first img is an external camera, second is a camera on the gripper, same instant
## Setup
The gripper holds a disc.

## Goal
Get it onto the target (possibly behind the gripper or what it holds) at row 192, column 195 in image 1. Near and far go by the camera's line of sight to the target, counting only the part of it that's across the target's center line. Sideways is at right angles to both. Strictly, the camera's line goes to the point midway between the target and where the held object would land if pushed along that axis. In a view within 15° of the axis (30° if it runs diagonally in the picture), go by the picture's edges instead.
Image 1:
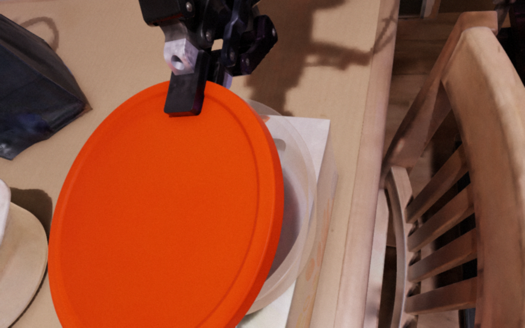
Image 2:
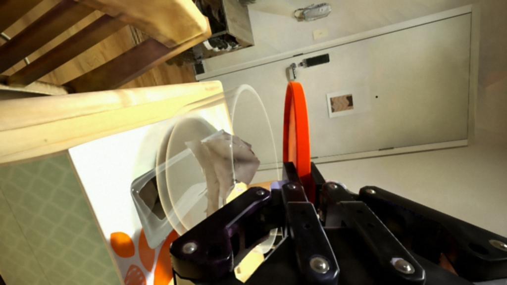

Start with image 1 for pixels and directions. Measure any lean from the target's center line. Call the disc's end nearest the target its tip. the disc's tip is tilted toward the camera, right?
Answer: yes
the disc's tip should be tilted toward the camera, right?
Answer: no
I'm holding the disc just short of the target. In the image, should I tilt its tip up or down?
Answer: Down
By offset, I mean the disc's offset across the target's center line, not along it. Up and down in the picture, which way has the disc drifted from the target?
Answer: Down
